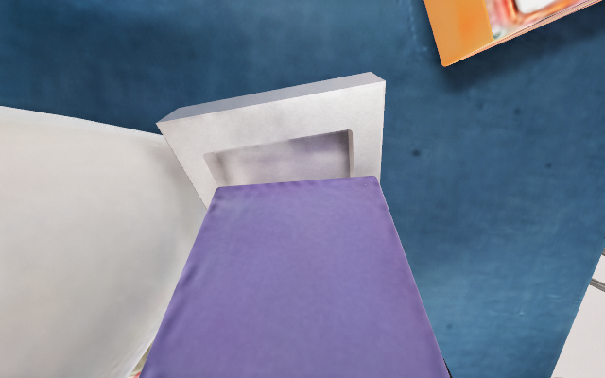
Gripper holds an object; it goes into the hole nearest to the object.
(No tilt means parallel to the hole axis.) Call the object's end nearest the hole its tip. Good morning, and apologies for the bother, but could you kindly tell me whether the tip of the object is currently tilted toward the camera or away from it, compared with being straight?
Toward
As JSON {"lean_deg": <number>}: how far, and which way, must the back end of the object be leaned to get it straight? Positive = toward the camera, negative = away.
{"lean_deg": 7.0}
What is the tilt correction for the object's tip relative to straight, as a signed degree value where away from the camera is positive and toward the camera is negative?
+7.0°
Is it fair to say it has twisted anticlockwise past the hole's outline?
No
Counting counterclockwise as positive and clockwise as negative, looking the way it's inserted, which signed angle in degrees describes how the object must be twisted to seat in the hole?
4.6°
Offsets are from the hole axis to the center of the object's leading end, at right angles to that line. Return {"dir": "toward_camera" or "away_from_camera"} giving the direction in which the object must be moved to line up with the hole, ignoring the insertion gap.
{"dir": "toward_camera"}
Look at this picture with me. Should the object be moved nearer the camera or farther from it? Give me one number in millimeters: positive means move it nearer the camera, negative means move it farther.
+9.9 mm
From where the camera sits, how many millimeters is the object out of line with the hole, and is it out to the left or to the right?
6.9 mm, to the right
